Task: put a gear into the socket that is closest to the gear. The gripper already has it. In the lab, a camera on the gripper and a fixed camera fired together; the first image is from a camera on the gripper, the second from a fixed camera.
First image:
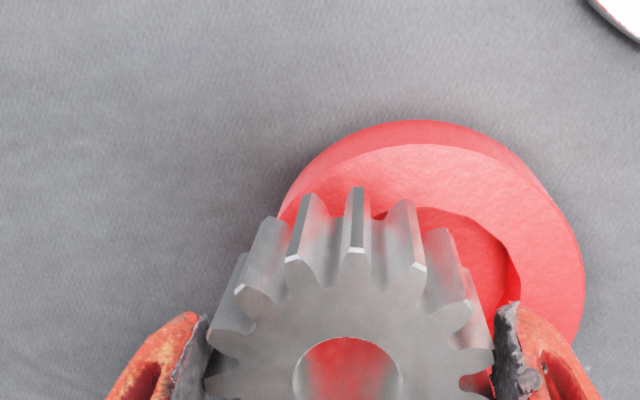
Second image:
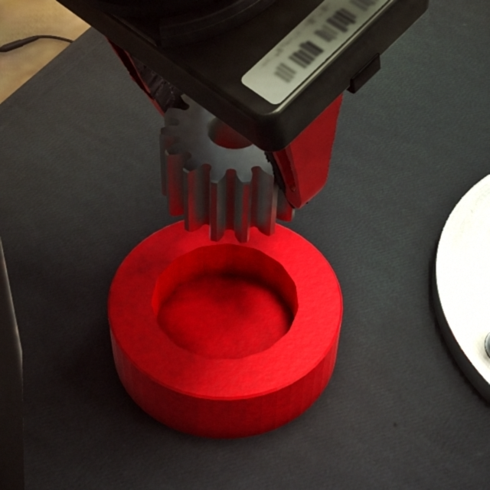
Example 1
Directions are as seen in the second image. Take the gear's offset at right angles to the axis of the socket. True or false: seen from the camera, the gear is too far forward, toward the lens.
False
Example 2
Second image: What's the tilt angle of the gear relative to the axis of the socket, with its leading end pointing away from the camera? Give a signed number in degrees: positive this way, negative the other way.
+0.7
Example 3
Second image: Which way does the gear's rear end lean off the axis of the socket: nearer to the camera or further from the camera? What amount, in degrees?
0.7° nearer
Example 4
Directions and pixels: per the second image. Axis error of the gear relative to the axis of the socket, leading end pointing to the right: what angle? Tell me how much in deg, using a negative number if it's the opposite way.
-0.7
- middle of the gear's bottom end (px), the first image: x=351, y=297
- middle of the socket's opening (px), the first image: x=417, y=301
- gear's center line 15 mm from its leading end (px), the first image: x=349, y=344
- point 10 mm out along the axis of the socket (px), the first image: x=420, y=324
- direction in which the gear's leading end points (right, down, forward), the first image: [0.07, -0.35, 0.94]
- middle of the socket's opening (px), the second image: x=225, y=299
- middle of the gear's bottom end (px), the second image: x=232, y=190
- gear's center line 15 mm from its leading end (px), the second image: x=233, y=155
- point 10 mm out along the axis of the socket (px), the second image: x=225, y=278
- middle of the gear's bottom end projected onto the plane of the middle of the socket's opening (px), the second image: x=231, y=248
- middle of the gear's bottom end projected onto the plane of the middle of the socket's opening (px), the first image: x=356, y=237
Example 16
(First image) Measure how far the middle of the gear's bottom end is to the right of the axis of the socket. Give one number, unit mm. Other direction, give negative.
-13.1
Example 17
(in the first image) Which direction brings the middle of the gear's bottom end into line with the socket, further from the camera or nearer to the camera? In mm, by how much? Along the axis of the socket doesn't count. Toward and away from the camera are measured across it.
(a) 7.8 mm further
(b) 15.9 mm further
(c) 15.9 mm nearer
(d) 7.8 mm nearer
b
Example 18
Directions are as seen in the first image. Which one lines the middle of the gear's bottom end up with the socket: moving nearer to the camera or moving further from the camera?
further
